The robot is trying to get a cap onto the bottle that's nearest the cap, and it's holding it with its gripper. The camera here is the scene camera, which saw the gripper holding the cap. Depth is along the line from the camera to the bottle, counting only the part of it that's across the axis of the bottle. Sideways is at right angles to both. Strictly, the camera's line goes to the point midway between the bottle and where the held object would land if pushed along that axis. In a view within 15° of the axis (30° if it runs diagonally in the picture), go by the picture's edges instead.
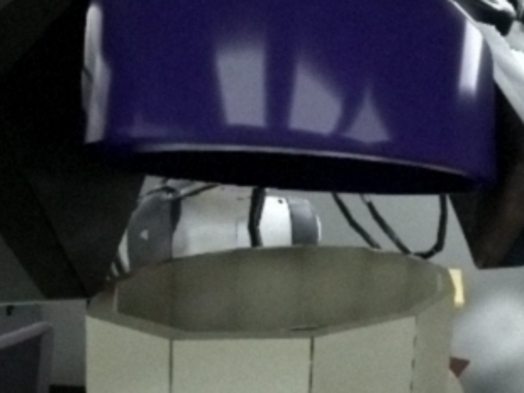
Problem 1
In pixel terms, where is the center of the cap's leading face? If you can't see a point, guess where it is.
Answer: (330, 184)

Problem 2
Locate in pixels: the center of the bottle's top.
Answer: (307, 274)

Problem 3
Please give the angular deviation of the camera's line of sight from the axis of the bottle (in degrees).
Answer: 74

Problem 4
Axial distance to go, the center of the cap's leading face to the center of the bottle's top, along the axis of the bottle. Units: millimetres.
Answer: 11 mm

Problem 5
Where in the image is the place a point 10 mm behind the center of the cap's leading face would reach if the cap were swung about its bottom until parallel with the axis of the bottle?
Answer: (334, 100)

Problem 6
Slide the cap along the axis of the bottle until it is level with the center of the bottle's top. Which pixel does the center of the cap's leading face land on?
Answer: (325, 270)

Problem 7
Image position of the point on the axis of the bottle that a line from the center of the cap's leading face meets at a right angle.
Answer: (311, 183)

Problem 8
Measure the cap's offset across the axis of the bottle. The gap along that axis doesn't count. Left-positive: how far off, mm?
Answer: -2 mm

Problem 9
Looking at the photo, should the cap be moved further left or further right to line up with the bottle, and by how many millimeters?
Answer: Further left, 2 mm

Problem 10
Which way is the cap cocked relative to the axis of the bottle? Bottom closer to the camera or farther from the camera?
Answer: Closer

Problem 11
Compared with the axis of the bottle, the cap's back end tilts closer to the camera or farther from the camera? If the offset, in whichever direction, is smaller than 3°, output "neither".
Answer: Farther

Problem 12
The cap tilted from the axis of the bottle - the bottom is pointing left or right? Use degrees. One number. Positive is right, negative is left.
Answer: 1

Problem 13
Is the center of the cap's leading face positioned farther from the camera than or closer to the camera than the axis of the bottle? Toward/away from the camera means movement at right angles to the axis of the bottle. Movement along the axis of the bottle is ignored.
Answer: Farther
